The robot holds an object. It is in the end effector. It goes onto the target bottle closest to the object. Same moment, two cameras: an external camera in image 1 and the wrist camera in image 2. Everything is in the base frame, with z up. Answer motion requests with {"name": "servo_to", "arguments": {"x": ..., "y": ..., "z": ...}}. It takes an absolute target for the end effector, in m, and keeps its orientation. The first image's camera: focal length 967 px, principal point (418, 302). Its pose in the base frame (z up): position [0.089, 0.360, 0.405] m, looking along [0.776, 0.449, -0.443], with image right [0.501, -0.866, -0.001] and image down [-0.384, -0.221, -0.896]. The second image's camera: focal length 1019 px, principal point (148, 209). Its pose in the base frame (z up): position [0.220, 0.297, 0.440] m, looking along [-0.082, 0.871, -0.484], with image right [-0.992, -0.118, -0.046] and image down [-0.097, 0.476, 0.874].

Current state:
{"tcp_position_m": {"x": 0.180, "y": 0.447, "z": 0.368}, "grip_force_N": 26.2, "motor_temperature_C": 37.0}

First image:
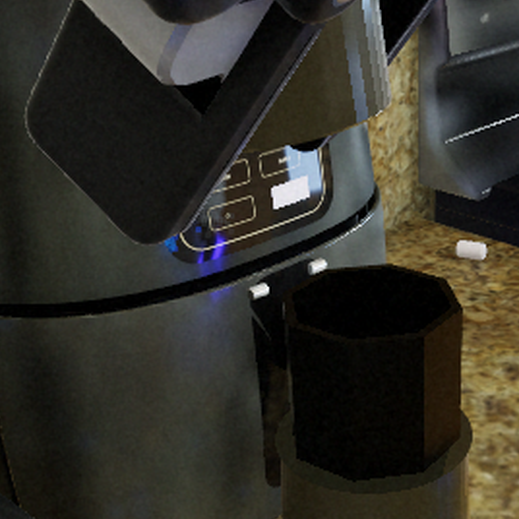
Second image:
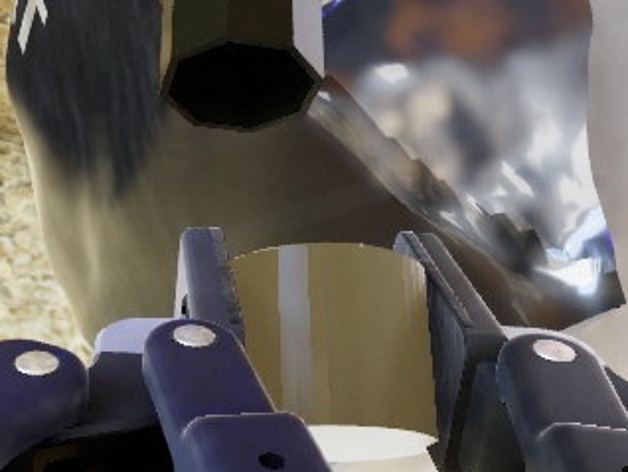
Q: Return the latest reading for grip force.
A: 26.2 N
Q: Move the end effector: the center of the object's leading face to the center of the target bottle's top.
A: {"name": "servo_to", "arguments": {"x": 0.193, "y": 0.441, "z": 0.339}}
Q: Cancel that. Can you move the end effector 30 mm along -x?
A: {"name": "servo_to", "arguments": {"x": 0.150, "y": 0.447, "z": 0.368}}
